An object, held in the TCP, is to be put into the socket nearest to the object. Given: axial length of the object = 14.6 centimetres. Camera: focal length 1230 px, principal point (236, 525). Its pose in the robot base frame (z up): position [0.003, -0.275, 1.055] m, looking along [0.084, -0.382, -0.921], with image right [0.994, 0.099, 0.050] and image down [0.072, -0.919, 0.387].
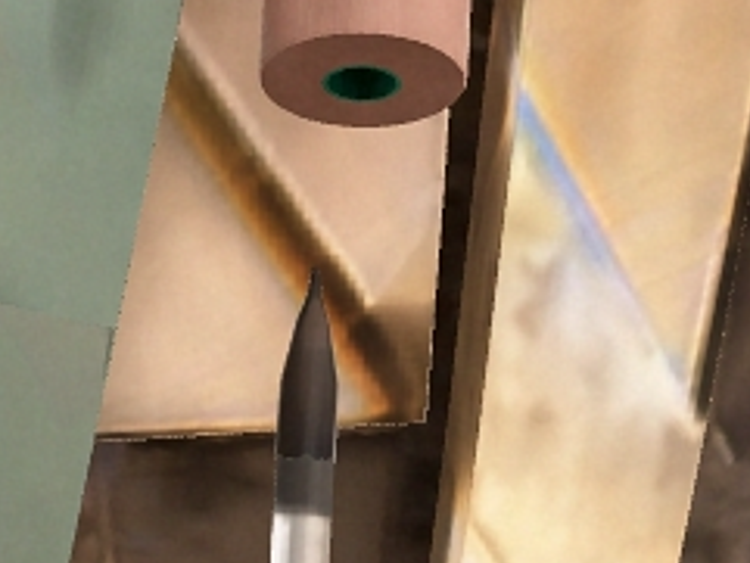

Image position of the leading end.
(315, 268)
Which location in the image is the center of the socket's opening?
(361, 84)
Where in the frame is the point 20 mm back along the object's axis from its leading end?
(306, 422)
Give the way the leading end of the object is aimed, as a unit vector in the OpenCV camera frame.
[0.06, -1.00, 0.04]
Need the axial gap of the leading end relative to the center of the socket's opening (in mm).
23
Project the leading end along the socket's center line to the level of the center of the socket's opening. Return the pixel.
(325, 94)
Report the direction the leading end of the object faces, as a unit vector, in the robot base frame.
[-0.01, 0.91, -0.42]
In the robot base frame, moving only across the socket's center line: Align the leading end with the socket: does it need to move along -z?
no
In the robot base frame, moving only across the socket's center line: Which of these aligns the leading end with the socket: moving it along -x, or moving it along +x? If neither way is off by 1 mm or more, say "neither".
+x
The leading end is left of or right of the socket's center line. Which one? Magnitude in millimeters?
5 mm left
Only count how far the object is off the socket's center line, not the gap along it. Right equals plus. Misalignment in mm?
-5 mm
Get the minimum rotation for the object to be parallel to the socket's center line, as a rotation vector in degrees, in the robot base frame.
[-3, 0, -1]
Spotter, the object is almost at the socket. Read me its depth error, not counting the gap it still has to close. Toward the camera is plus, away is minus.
-3 mm
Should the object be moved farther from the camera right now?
No
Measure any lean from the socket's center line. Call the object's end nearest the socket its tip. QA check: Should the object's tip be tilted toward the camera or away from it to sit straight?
The tip should be tilted 3° away from the camera.
